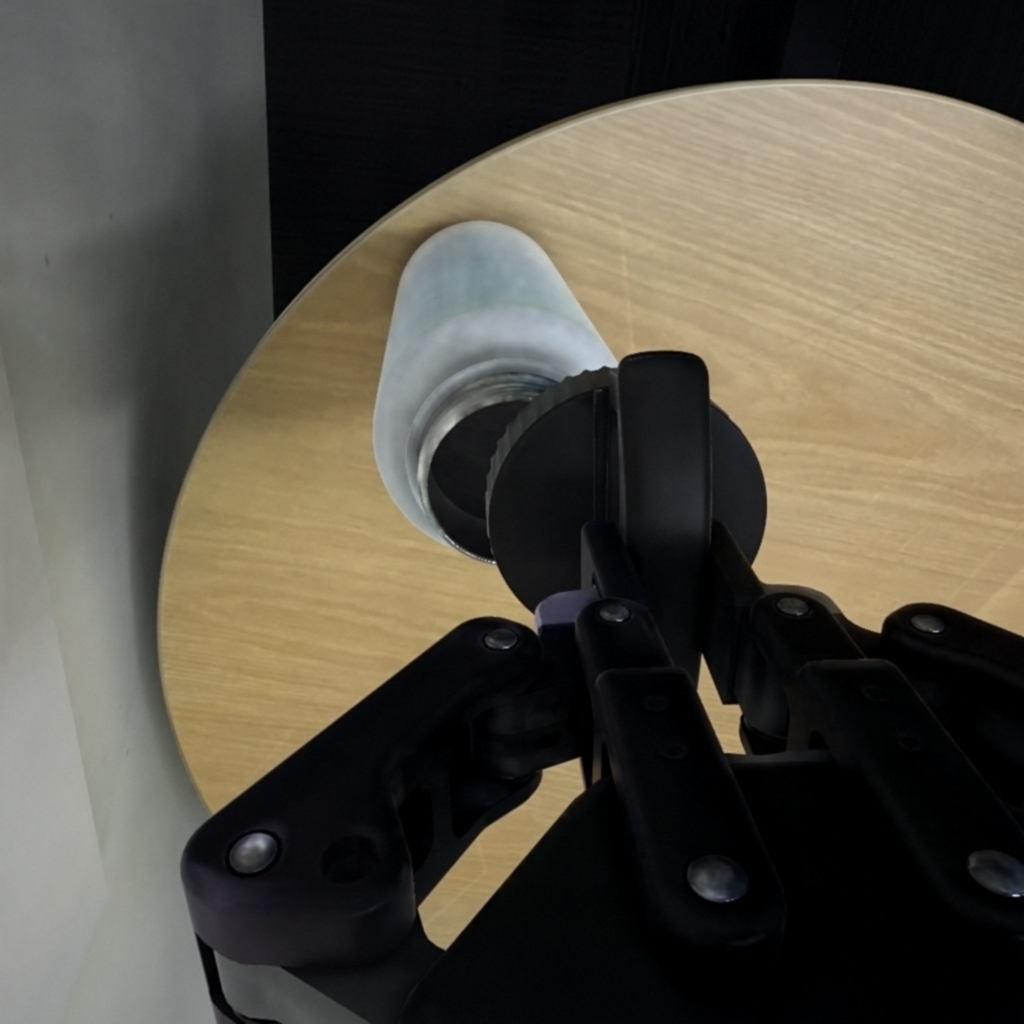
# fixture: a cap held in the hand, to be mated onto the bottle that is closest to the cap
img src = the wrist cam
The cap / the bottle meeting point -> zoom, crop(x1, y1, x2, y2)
crop(340, 220, 970, 850)
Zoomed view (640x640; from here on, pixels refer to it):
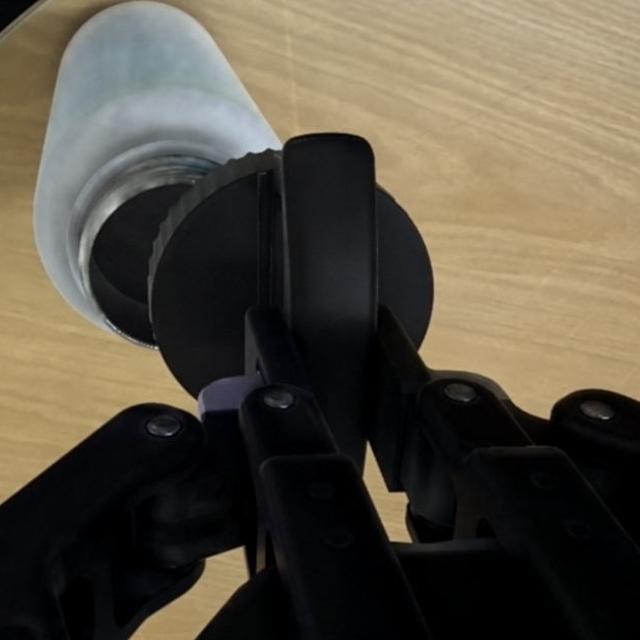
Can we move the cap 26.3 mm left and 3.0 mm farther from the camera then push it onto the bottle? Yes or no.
No. Swing the cap's tail end 7 degrees farther from the camera, pivoting on its leading end. Then make that move, and push it straight on.
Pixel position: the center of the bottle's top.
[178, 270]
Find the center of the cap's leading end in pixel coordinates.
[279, 277]
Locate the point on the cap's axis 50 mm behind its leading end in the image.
[316, 358]
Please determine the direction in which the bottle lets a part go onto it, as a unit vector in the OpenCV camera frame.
[-0.08, -0.46, 0.89]
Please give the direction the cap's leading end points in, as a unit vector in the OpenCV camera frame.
[-0.03, -0.35, 0.94]
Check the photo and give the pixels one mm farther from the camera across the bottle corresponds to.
3.0
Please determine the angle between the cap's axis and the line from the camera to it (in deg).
21 degrees
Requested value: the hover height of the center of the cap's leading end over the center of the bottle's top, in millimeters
28.7 mm
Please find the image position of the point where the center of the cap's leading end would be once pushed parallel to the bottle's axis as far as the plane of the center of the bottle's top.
[261, 235]
